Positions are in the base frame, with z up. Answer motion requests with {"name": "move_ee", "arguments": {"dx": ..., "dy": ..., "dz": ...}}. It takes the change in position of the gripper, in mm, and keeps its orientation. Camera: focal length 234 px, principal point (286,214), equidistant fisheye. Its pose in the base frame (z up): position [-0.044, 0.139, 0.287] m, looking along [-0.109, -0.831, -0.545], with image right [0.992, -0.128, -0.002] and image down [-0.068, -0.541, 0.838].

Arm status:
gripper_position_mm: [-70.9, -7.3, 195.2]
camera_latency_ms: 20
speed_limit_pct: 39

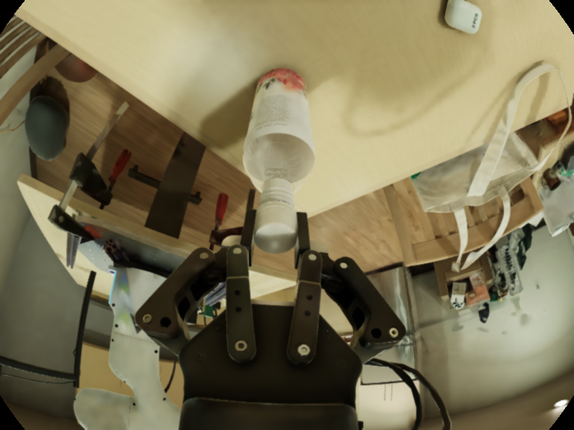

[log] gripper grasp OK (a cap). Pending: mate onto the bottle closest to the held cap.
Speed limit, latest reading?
39%

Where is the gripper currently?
[-70.9, -7.3, 195.2]
